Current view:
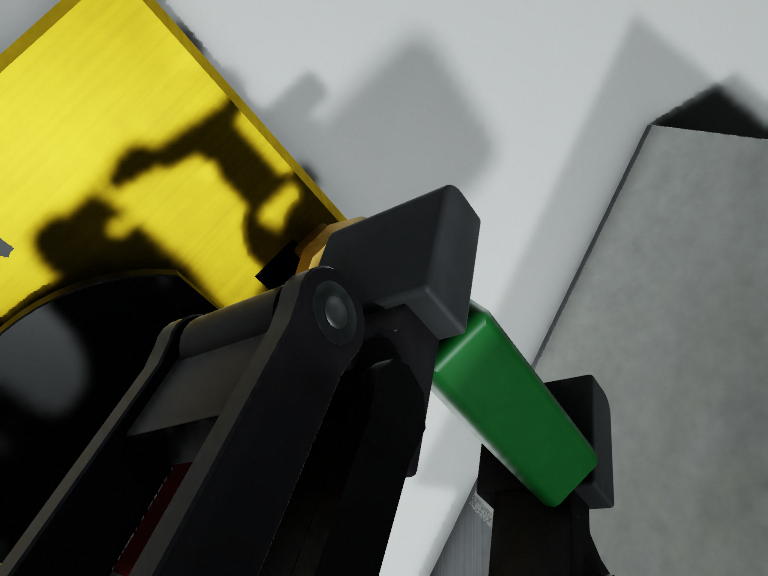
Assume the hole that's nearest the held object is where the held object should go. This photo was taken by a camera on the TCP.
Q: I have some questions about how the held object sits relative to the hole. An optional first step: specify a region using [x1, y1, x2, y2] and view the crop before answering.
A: [220, 150, 440, 370]
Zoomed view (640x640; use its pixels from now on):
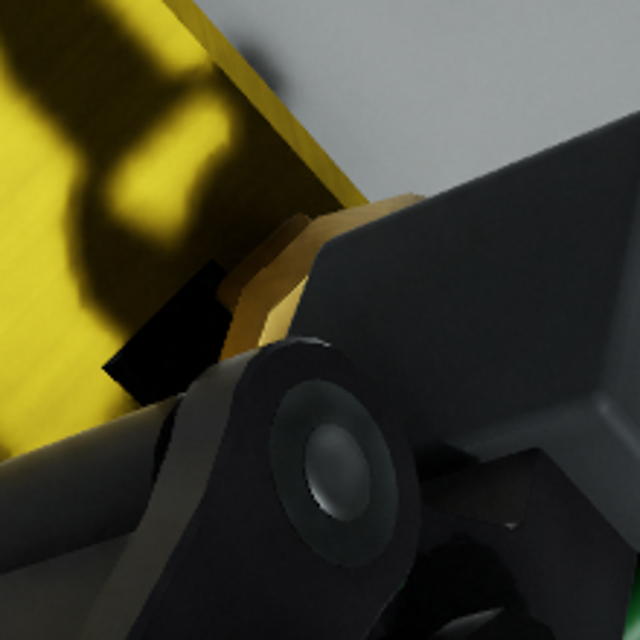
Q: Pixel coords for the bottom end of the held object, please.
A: (281, 281)
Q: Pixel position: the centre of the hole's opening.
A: (207, 362)
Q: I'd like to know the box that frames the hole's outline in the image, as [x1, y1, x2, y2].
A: [111, 267, 299, 453]
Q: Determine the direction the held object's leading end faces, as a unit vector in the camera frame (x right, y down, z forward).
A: [-0.42, -0.33, 0.84]
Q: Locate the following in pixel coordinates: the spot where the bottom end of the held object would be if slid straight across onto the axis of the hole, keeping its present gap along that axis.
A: (211, 366)
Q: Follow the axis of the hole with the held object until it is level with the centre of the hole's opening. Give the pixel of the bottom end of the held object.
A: (276, 278)
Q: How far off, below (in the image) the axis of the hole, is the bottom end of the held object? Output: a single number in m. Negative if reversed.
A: -0.0060
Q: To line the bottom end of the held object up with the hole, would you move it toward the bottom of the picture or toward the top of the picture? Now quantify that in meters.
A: 0.0060 m down
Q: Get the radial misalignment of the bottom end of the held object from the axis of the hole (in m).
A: 0.0084
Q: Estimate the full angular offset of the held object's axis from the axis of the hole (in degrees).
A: 1
